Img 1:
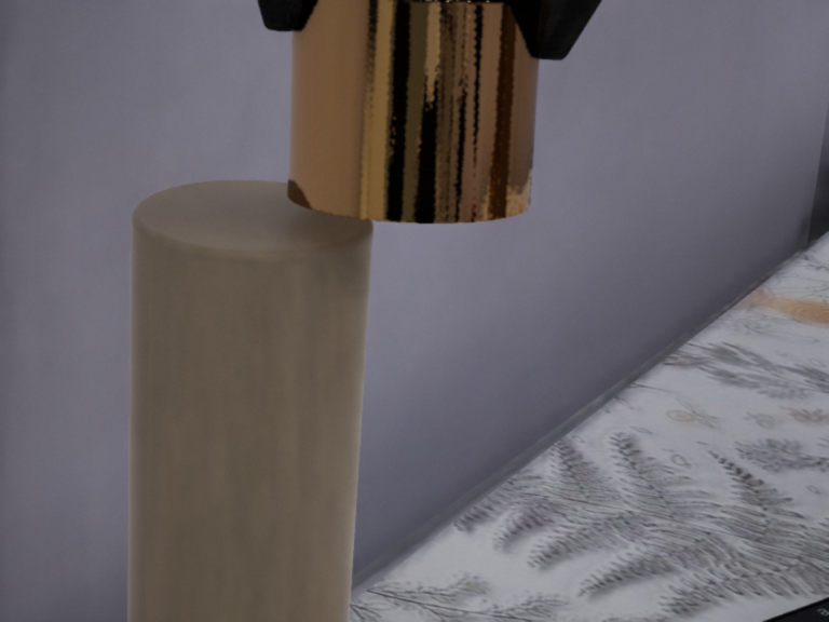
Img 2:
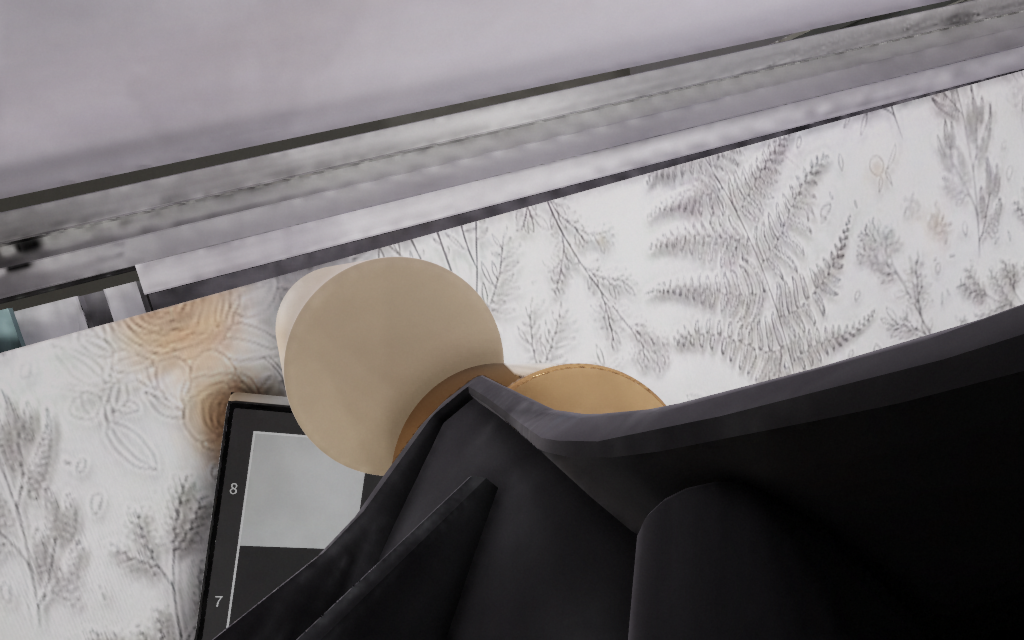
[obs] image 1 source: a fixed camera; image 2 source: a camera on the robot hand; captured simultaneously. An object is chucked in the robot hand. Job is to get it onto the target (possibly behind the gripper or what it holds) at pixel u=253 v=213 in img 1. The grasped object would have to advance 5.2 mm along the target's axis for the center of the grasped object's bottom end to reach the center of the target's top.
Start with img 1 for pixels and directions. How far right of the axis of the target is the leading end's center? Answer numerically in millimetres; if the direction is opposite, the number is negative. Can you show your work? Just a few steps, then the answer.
Leading end at (408, 199), target at (253, 213)
Gap along the axis ≈ 5.2 mm
Pushed straight on, it lands at (407, 227)
Its miss has a component of 154.5 px right
Scale that way ≈ 5.64 px/mm
Offset = 154.5 / 5.64 = 27.4 mm
Answer: 27.4
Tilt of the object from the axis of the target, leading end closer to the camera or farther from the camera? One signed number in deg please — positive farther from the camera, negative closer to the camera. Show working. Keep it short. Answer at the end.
If it were straight, the object would be seen about 73° from end-on
It's seen about 80° from end-on
Its tail end leans 80 - 73 = 7° farther from the camera, so its leading end points closer to the camera
Answer: -7
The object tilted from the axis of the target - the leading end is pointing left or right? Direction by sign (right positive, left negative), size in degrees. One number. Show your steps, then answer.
Leading end at (408, 199)
30 mm back along its center line: (416, 27)
If it were straight, that would be at (420, 30)
The difference has a component of 3.4 px left
At about 5.86 px/mm, that's 3.4 / 5.86 = 0.6 mm
Its tail end leans asin(0.6 / 30) = 1° that way, so its leading end points right
Answer: 1
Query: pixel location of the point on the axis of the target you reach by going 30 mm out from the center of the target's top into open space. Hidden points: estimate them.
(258, 46)
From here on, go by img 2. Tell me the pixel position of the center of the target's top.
(399, 367)
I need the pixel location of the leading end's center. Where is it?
(498, 472)
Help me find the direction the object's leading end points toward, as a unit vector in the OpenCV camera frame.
[-0.37, 0.05, 0.93]
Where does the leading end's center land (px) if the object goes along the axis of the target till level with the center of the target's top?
(490, 465)
